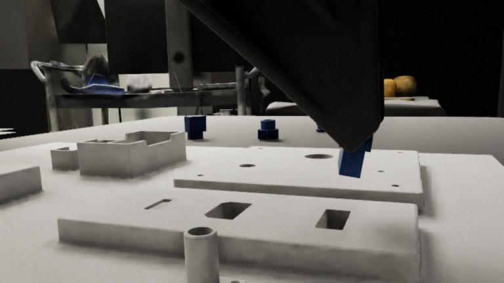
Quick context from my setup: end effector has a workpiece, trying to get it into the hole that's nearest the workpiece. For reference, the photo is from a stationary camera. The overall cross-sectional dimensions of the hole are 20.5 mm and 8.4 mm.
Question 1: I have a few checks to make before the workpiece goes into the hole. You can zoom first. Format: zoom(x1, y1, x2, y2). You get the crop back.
zoom(290, 130, 400, 240)
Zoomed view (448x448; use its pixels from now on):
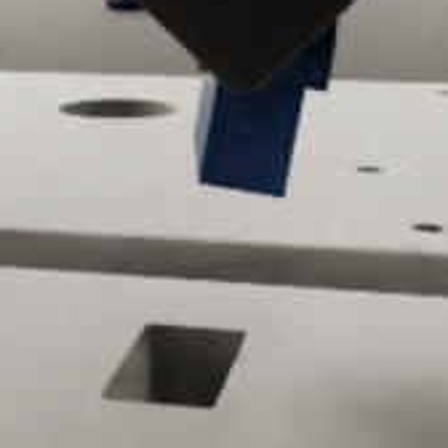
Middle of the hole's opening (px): (178, 361)
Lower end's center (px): (236, 164)
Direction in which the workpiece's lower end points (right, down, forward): [-0.12, 0.97, 0.19]
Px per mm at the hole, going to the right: 12.8
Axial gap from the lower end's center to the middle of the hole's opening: 16 mm
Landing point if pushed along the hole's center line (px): (235, 355)
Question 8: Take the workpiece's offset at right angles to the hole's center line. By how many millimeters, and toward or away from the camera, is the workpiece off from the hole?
2 mm away from the camera.
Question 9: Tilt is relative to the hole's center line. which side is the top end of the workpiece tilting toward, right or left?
right
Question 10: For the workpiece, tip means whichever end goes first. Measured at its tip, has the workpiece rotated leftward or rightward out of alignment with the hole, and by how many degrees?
Leftward, 9°
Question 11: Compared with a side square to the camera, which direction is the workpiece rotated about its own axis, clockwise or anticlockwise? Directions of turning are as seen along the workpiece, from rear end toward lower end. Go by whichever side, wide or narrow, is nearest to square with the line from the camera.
Anticlockwise
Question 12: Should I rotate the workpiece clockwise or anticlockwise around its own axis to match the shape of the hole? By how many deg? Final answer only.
10° clockwise
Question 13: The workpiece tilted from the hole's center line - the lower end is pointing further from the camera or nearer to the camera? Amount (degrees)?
2° further
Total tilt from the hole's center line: 9°
